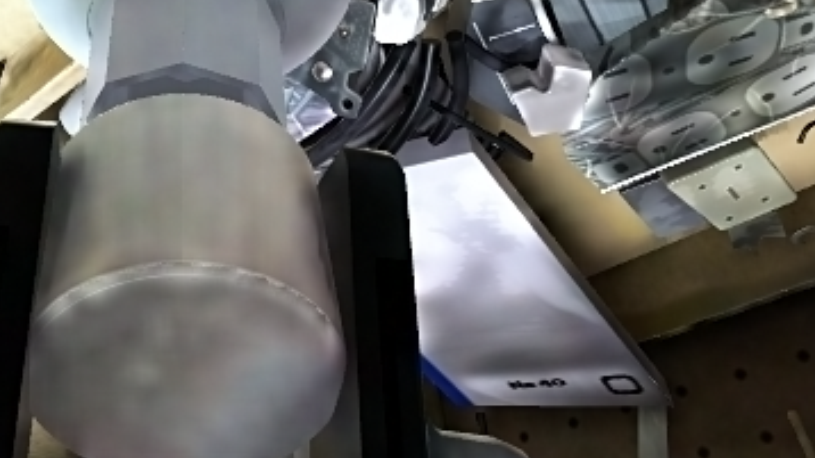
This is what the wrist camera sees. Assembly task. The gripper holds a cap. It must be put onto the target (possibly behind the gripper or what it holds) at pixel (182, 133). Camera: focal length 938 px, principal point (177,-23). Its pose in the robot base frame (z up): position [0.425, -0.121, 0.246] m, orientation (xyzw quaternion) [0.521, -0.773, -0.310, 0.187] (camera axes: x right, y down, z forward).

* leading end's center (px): (182,199)
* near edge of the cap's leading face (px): (186,91)
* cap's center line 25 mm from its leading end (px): (182,381)
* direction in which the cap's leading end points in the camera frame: [0.01, -0.51, 0.86]
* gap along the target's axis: 11.2 mm
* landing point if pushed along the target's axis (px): (185,125)
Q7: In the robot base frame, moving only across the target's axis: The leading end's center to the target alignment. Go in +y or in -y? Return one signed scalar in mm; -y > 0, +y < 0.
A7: -1.0
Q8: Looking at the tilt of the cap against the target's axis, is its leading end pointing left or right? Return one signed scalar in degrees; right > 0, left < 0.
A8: -1
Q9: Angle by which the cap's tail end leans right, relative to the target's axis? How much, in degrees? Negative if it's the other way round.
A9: 1
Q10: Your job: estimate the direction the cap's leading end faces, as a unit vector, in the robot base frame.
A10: [-0.18, 0.11, -0.98]
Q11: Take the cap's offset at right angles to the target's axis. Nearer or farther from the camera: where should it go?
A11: farther
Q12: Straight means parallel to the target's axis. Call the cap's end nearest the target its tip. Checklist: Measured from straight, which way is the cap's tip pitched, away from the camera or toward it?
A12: The tip is pitched 12° away from the camera.
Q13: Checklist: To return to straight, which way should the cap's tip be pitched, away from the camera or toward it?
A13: The tip should be pitched 12° toward the camera.
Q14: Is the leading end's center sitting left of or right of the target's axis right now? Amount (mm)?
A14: right, 0.4 mm
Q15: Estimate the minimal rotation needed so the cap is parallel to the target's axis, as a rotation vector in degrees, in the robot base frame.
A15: [-6, -10, 0]
